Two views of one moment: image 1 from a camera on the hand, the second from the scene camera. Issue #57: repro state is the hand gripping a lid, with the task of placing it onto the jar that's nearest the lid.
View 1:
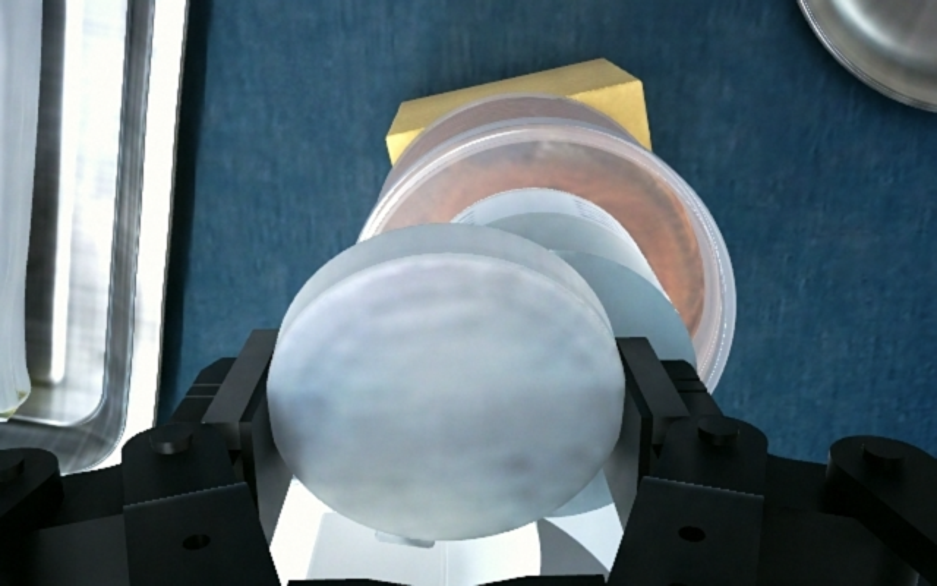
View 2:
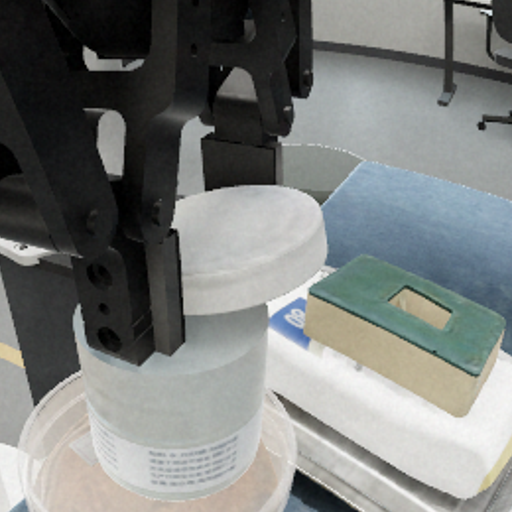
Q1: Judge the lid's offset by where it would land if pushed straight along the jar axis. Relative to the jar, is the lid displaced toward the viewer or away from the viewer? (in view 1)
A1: Toward the viewer

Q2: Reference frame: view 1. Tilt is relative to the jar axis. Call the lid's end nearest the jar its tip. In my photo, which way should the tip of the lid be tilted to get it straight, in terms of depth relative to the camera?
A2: Away from the camera

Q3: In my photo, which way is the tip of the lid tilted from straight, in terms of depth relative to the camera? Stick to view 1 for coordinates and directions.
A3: Toward the camera

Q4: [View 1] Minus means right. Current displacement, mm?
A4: 16.0 mm

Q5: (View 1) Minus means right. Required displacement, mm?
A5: -16.0 mm
